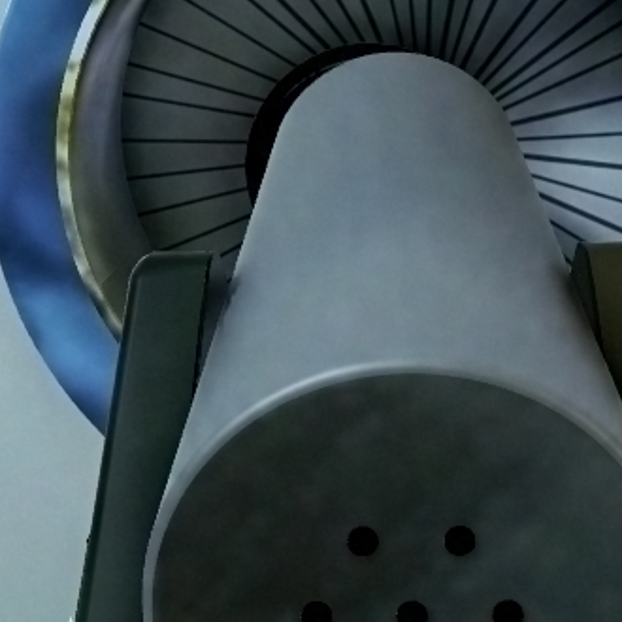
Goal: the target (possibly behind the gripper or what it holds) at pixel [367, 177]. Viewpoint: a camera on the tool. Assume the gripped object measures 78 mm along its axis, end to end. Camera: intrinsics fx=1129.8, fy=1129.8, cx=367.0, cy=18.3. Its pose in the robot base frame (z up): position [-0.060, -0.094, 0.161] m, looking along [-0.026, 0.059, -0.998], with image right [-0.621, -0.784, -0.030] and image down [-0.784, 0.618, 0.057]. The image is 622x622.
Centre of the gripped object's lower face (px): (395, 174)
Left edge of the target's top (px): (252, 176)
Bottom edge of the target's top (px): (367, 291)
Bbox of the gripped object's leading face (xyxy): [271, 53, 520, 290]
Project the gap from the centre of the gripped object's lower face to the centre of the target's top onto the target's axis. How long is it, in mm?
Can't tell exactly from nearly end-on: about 1 to 16 mm. A side view would help.
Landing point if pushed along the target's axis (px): (395, 169)
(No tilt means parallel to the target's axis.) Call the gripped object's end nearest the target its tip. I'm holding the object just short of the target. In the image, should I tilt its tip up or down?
Down
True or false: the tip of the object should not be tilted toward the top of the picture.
True
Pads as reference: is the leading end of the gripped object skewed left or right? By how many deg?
1.0° left
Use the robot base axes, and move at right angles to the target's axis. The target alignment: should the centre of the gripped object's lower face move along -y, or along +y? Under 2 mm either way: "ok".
+y
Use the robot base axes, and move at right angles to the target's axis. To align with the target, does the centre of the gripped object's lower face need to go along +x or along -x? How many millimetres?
1 mm +x
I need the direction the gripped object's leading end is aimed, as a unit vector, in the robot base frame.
[0.11, -0.07, -0.99]
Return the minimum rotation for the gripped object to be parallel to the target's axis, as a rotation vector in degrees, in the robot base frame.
[4, 7, 0]
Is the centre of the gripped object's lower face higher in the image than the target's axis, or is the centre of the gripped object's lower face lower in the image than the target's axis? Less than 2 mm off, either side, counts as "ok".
ok
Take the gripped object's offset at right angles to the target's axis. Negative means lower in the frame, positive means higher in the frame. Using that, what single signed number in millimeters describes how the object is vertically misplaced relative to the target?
+1 mm
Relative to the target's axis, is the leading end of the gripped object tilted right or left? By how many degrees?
1.0° left
